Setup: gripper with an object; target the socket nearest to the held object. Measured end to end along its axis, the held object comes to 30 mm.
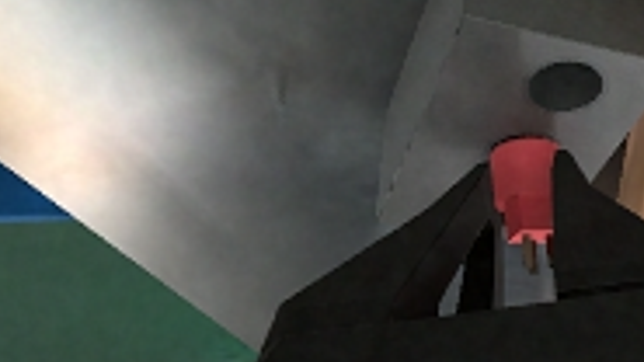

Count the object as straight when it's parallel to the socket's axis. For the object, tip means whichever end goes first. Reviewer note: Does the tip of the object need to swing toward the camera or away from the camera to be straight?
The tip needs to swing 15.3° away from the camera.
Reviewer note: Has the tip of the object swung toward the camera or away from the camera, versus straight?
The tip has swung 15.3° toward the camera.
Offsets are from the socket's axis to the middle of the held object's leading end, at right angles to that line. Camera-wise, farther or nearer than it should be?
Nearer
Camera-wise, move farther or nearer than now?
Farther
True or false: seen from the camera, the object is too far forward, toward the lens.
True
